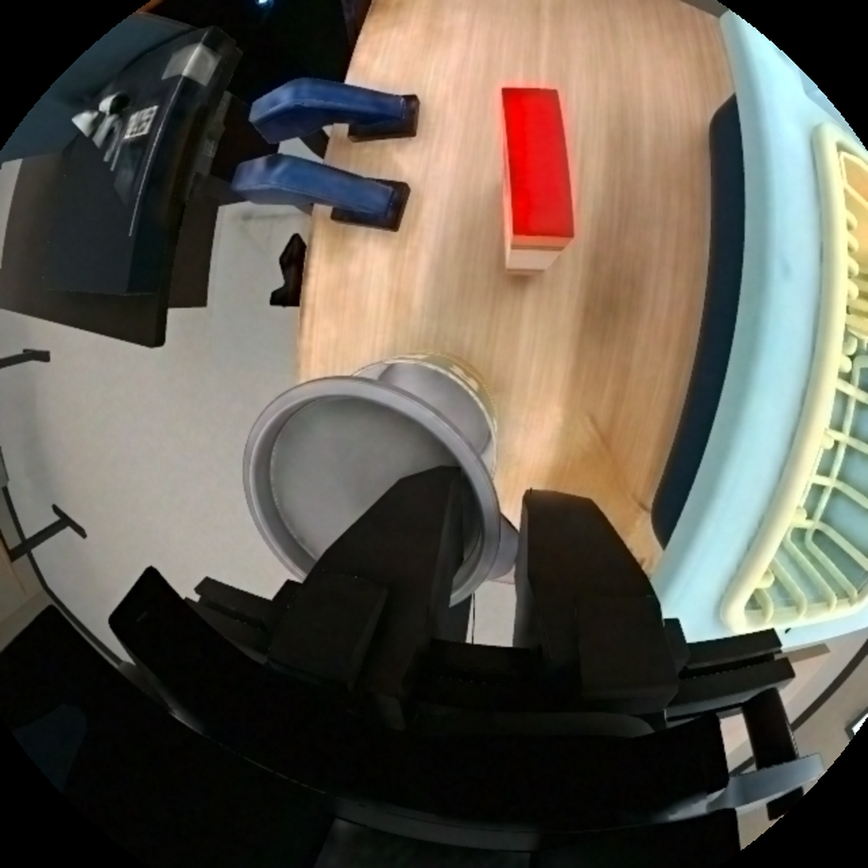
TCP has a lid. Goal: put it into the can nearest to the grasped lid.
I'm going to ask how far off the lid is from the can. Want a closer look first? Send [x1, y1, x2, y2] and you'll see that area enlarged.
[190, 340, 530, 680]
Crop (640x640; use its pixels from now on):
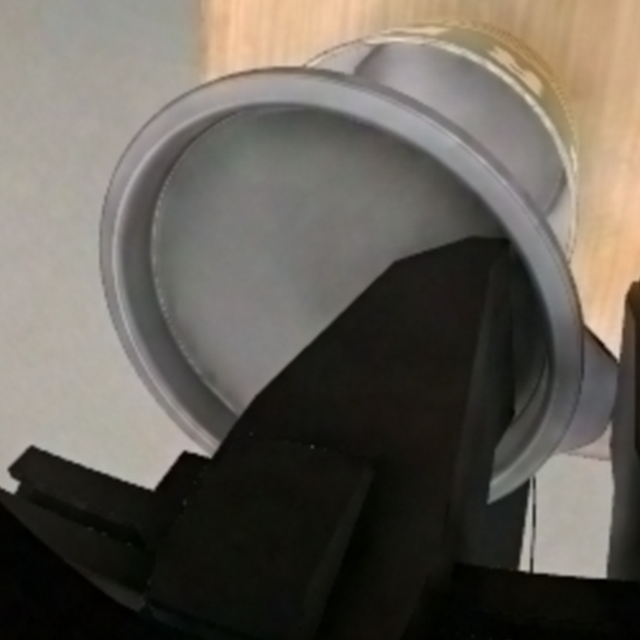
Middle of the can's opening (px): (401, 212)
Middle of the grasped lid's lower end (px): (334, 305)
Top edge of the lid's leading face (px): (315, 91)
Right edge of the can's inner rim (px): (571, 222)
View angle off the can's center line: 25 deg
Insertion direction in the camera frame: [0.17, -0.29, 0.94]
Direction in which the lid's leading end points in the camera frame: [0.21, -0.35, 0.91]
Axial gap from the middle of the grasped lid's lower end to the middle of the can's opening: 36.8 mm
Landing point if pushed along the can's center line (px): (402, 211)
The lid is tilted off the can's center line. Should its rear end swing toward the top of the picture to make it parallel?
Yes
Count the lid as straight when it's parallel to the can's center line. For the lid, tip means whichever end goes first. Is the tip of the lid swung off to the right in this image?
Yes.
